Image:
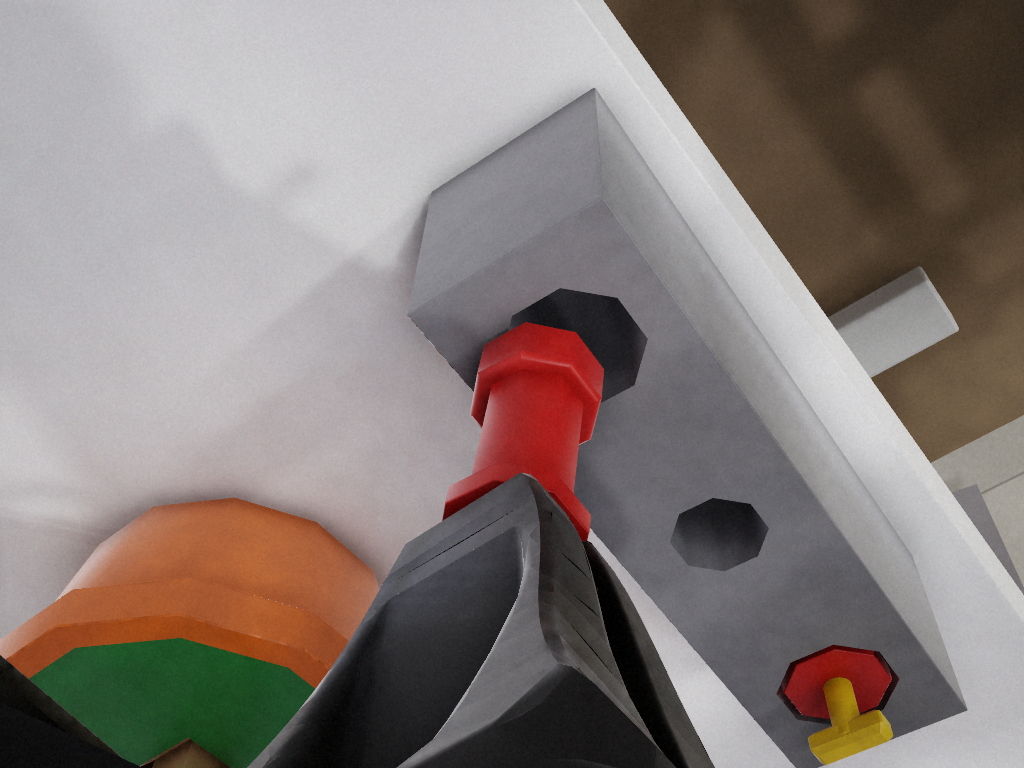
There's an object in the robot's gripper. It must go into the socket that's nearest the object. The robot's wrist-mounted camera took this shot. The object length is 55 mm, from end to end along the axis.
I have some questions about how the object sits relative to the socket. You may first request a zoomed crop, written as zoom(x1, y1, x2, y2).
zoom(360, 150, 730, 520)
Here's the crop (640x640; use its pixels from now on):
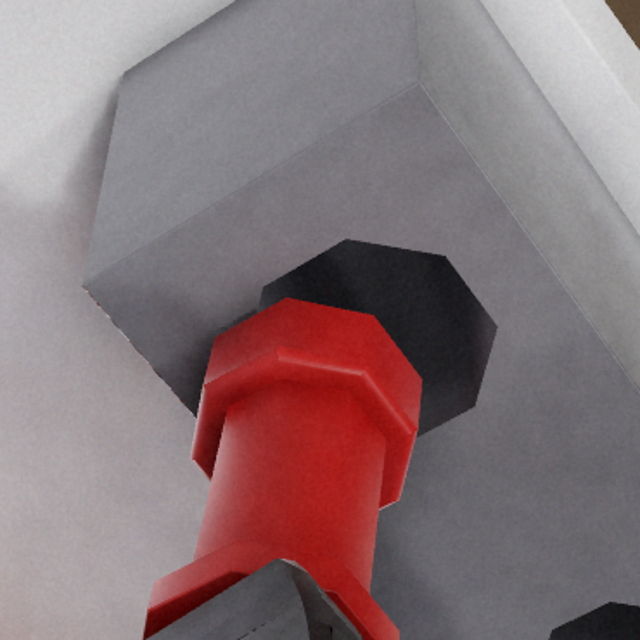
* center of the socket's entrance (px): x=370, y=348
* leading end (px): x=311, y=387
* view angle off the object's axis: 33.5°
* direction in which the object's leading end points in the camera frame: [0.11, -0.55, 0.83]
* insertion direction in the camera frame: [0.03, -0.57, 0.82]
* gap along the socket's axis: 1 mm
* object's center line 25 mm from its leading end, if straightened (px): x=308, y=559
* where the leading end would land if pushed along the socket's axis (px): x=312, y=379
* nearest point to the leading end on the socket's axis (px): x=370, y=356
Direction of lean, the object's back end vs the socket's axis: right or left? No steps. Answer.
left
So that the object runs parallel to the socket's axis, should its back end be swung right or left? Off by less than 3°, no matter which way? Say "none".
right
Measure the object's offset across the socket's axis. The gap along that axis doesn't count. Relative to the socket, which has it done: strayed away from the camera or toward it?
away
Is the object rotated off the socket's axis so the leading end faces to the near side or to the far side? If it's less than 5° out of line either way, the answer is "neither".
neither
